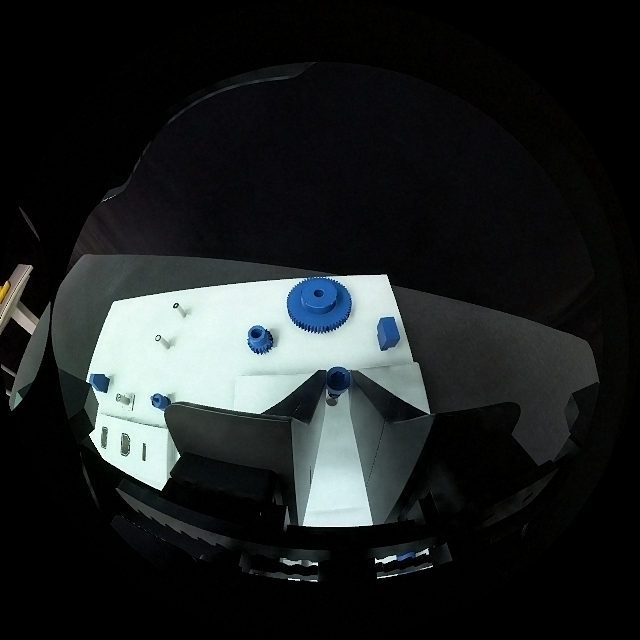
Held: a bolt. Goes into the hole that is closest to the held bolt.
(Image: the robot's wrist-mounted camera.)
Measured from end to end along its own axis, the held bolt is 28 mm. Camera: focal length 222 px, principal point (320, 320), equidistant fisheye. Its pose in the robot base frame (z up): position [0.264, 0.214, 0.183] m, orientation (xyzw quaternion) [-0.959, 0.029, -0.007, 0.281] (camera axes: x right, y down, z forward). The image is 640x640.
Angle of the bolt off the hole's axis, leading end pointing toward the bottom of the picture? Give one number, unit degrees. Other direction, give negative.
0
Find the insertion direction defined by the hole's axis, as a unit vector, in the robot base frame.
[0.00, 0.00, -1.00]
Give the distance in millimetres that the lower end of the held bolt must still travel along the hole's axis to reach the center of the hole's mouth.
Unclear when looking along the axis: about 20 to 37 mm. A side view would settle it.
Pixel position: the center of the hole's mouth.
(332, 400)
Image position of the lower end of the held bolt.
(334, 392)
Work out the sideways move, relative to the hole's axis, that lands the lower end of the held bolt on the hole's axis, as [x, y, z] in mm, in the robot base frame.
[0.4, 1.7, 0.0]
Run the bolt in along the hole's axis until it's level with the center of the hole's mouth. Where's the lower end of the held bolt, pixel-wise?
(331, 402)
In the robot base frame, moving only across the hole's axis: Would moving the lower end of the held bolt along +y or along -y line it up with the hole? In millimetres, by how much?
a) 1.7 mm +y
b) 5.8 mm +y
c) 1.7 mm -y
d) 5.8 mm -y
a
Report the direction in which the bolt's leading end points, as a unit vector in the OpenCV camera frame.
[-0.01, 0.54, 0.84]
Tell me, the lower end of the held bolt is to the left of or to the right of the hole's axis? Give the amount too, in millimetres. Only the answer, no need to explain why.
0.3 mm left
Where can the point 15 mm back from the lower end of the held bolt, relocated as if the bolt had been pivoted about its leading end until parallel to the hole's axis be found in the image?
(336, 385)
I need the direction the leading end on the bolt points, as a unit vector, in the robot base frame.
[-0.01, 0.00, -1.00]
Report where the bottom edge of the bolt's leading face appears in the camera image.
(334, 398)
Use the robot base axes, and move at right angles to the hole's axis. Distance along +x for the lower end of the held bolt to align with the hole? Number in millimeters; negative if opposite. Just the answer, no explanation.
0.4
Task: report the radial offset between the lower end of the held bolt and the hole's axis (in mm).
1.8
